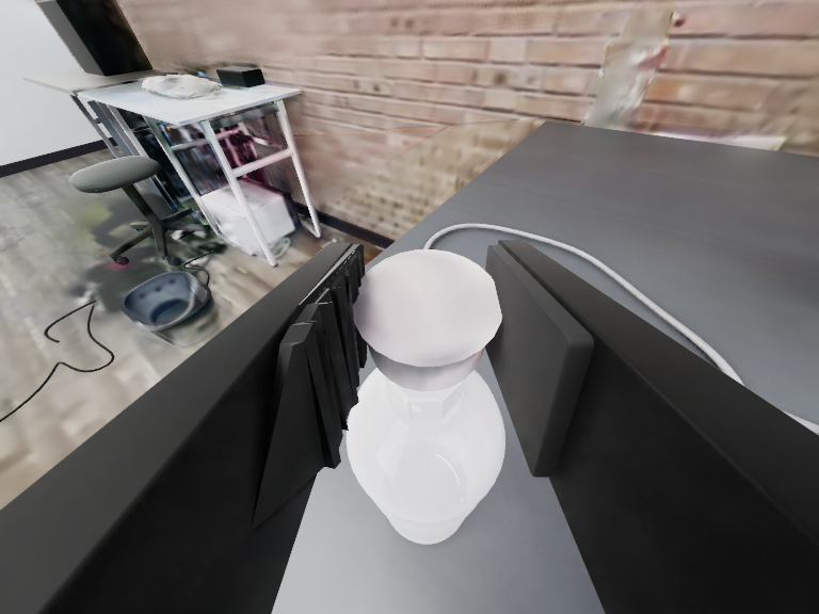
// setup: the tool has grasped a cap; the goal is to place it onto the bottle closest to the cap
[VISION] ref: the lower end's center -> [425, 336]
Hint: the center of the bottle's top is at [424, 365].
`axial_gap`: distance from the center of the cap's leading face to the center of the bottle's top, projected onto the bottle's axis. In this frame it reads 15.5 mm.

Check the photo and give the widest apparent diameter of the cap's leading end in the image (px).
115

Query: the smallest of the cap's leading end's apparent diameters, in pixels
98

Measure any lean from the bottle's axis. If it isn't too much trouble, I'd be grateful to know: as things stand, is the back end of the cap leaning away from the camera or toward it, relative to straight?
Toward

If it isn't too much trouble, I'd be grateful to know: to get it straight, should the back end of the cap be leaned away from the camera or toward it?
Away

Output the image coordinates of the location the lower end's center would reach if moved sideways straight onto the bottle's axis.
[424, 335]

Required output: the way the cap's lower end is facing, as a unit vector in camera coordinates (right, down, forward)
[0.03, 0.62, 0.79]

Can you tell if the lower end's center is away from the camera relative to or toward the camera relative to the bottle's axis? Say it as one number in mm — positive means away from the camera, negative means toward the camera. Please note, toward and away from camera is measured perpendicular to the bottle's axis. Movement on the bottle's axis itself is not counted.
-0.4

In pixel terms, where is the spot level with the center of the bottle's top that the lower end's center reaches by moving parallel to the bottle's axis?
[425, 366]
